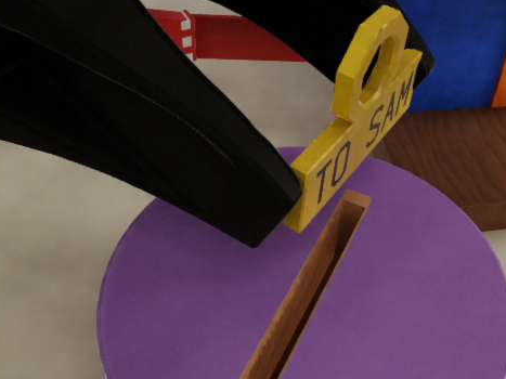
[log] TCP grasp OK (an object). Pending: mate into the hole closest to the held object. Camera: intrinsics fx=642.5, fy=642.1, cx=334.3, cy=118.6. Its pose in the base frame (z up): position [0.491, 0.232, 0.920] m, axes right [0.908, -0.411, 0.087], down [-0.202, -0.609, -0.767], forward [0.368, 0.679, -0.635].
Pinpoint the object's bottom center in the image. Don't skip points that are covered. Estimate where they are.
(353, 159)
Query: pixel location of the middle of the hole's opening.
(311, 281)
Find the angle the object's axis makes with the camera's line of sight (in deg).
47°
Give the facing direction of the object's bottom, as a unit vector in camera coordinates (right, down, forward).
[-0.12, 0.76, 0.64]
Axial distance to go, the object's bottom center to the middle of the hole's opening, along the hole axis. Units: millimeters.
19.9 mm
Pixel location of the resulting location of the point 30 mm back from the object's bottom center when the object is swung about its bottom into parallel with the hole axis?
(369, 47)
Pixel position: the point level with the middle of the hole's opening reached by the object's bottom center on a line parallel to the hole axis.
(344, 219)
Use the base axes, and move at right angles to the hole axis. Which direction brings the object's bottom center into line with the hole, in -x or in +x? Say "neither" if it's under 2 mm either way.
-x
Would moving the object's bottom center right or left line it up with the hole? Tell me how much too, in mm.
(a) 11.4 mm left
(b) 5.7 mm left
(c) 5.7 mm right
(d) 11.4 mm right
b
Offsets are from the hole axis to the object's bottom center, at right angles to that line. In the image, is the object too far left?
No
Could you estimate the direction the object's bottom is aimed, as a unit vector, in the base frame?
[-0.03, 0.02, -1.00]
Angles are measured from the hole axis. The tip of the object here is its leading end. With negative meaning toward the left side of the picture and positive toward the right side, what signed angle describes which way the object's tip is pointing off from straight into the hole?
-2°
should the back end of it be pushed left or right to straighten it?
left
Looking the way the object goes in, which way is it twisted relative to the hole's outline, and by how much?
Clockwise, 8°
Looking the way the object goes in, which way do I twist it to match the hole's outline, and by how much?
Counterclockwise, 8°
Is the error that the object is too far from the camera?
Yes
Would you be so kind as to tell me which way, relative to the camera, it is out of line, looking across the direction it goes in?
Away from the camera
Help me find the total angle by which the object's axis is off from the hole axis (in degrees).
2°
